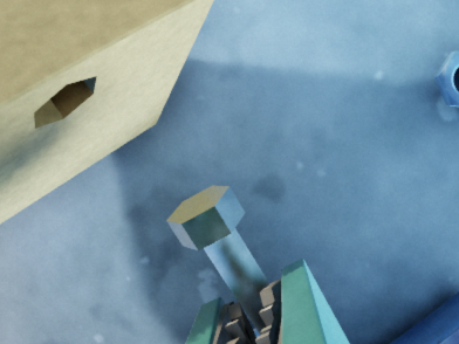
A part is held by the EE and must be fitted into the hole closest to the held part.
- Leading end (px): (197, 203)
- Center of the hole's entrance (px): (65, 102)
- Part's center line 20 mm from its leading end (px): (258, 300)
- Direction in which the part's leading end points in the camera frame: [-0.50, -0.85, -0.15]
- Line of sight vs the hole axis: 71°
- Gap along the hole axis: 0.0257 m
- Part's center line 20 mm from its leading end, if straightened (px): (278, 305)
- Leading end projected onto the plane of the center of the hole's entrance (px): (100, 76)
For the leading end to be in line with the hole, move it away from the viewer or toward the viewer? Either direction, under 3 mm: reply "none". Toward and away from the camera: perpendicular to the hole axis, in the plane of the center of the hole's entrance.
none
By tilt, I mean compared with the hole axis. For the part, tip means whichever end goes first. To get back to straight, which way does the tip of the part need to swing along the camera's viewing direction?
Away from the camera
